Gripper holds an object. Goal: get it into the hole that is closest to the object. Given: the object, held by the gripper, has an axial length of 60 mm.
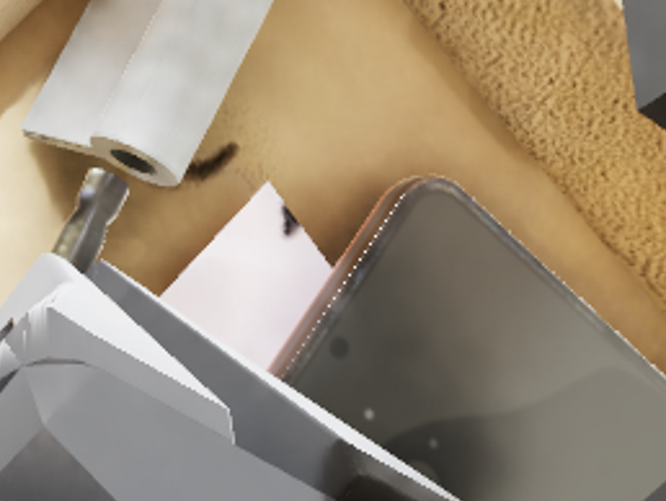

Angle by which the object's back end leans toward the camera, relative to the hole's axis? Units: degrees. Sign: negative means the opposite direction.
1
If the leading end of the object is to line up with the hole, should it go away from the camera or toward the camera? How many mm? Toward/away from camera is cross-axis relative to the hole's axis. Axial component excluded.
Toward, 1.9 mm
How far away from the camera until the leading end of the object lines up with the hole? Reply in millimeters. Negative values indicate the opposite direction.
-1.9
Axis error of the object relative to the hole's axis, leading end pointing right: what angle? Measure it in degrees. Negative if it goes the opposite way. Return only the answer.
-1
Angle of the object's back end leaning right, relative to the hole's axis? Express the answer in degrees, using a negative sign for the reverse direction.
1
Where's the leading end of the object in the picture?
(111, 175)
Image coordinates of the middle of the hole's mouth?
(133, 161)
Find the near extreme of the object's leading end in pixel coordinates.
(114, 170)
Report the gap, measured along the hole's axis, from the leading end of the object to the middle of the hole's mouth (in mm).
2.8 mm
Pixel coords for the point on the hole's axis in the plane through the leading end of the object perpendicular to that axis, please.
(124, 178)
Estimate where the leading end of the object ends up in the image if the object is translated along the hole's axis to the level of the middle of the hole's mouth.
(120, 159)
